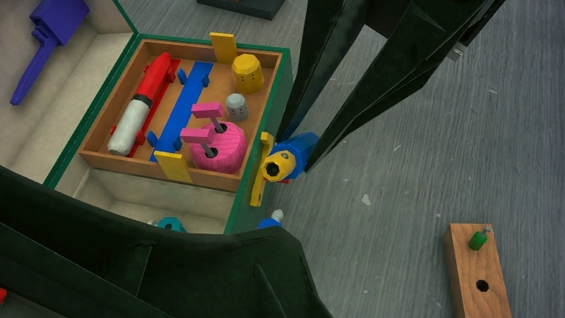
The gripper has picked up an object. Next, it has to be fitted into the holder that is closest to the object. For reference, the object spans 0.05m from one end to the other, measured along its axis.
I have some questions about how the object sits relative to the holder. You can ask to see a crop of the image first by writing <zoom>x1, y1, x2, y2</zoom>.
<zoom>210, 130, 340, 260</zoom>
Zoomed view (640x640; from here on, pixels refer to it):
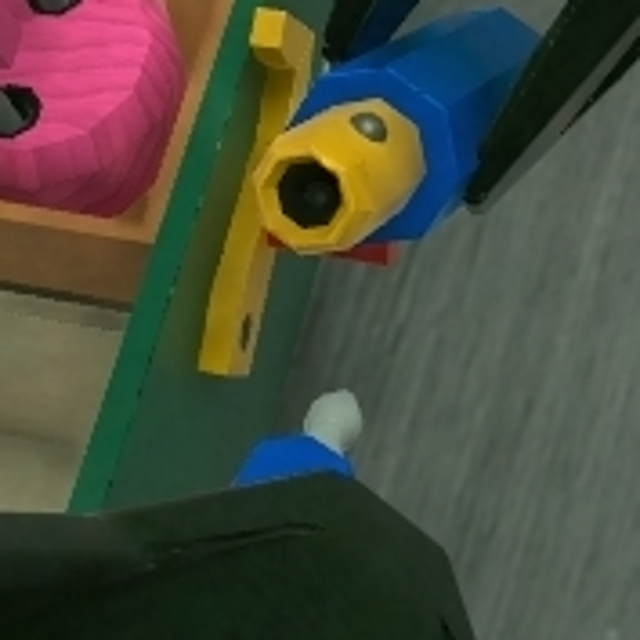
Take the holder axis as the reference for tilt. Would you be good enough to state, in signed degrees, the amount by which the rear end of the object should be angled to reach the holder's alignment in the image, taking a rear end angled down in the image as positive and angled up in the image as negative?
-3°
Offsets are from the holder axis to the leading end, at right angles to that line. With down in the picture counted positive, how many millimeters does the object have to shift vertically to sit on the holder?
-12.3 mm
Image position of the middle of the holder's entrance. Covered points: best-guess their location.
[303, 197]
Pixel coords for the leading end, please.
[345, 399]
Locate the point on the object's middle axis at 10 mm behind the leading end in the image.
[319, 450]
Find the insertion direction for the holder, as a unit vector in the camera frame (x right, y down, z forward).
[0.32, -0.23, 0.92]
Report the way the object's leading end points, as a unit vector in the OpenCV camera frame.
[0.20, -0.29, 0.94]
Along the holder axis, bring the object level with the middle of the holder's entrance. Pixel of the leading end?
[400, 341]
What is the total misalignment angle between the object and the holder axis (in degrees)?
8
